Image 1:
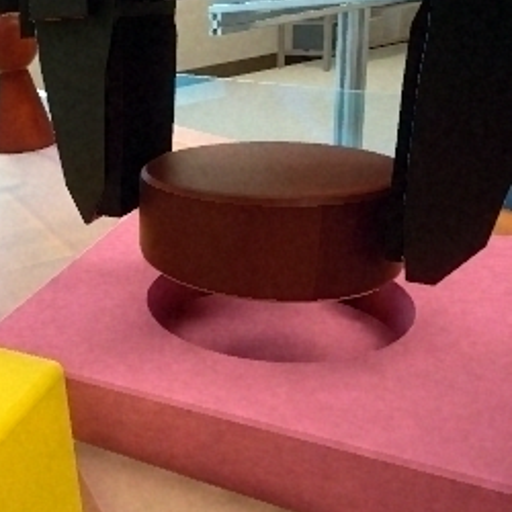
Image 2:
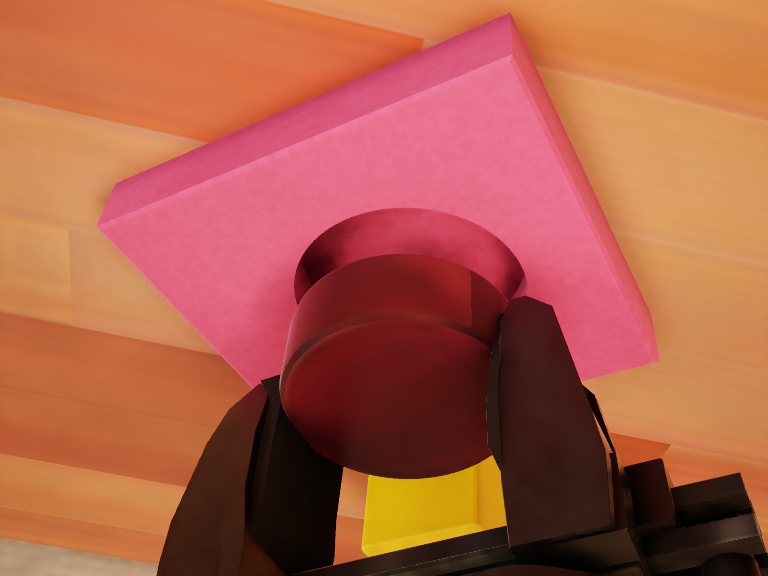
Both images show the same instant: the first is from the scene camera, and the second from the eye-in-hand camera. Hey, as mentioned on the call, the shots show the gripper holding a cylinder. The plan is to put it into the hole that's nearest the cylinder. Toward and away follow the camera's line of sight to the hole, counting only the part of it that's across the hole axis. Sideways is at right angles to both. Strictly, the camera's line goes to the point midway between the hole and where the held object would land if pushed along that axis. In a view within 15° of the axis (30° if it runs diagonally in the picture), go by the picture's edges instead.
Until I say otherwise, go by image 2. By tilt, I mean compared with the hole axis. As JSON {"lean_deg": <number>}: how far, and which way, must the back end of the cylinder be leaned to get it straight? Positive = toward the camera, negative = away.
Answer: {"lean_deg": -4}

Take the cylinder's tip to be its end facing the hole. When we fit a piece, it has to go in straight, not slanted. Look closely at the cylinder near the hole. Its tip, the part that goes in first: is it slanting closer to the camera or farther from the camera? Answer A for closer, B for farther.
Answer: B

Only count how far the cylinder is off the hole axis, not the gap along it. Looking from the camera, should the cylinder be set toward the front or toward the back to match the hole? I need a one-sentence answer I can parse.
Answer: It should be set toward the front.
